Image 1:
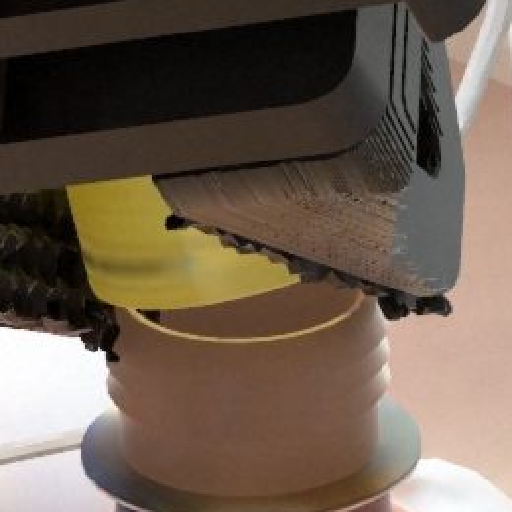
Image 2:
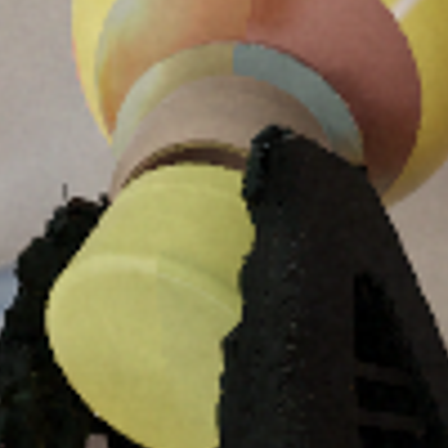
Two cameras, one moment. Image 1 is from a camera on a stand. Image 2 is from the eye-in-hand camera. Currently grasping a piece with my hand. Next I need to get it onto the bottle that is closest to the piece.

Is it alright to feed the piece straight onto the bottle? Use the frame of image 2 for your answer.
Not yet. Swing the piece's back end 11° right and 9° toward the camera, pivoting on its leading end. Shift the piece 3 mm left and 1 mm toward the camera. Then push it straight on.
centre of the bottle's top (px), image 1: [244, 291]
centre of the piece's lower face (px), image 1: [247, 248]
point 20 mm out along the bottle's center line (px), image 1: [237, 95]
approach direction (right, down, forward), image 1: [0.05, 0.93, 0.36]
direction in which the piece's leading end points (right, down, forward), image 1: [0.26, 0.93, 0.25]
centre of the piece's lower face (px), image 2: [228, 274]
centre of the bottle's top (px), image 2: [213, 229]
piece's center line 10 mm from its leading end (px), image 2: [191, 331]
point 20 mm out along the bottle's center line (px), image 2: [176, 334]
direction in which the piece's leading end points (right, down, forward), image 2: [0.44, -0.61, 0.66]
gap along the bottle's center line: 6 mm
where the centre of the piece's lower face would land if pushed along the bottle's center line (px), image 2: [237, 245]
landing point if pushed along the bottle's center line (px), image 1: [250, 305]
